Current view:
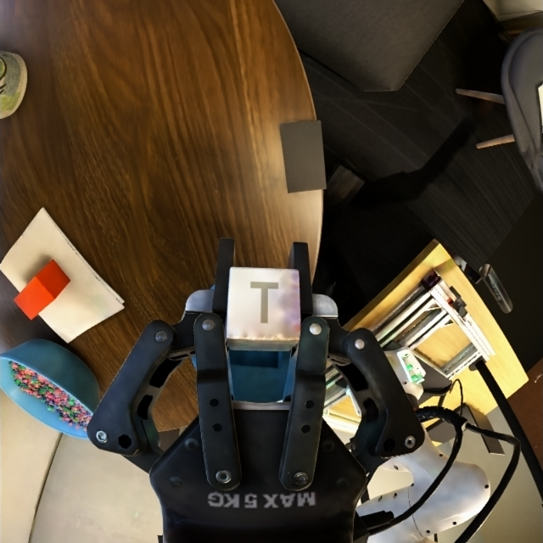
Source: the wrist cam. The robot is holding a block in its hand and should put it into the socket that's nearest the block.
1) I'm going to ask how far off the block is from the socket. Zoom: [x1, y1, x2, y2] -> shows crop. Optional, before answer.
[200, 260, 330, 390]
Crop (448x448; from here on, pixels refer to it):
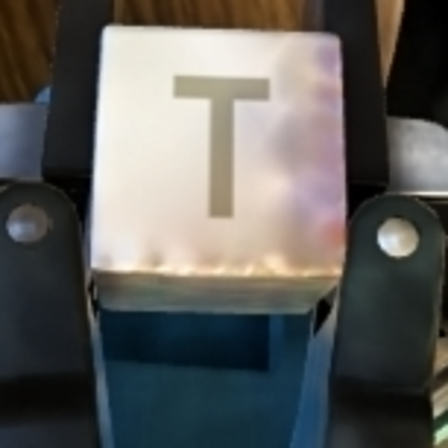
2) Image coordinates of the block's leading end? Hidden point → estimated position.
(206, 209)
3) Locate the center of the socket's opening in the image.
(190, 273)
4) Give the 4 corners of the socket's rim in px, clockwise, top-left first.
(105, 177), (284, 194), (281, 372), (87, 357)
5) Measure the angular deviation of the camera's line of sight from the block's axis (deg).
14 degrees
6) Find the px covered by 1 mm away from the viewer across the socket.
5.7
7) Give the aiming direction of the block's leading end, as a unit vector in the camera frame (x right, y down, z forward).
[-0.08, 0.41, 0.91]
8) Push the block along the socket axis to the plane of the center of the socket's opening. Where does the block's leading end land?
(193, 261)
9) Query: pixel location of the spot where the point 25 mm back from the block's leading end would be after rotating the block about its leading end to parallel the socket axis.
(227, 126)
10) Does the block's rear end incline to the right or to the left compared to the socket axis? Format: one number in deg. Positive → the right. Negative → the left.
-1
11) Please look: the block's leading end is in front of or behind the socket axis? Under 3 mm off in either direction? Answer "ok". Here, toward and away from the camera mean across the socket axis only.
ok
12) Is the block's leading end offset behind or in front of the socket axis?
Behind
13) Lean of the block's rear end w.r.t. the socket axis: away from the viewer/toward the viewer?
Toward
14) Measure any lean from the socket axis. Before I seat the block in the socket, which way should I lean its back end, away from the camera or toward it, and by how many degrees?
Away from the camera, by 10 degrees.
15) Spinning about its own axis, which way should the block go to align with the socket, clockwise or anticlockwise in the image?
It should go clockwise.
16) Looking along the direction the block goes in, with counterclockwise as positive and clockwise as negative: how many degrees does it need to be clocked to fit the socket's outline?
-3°
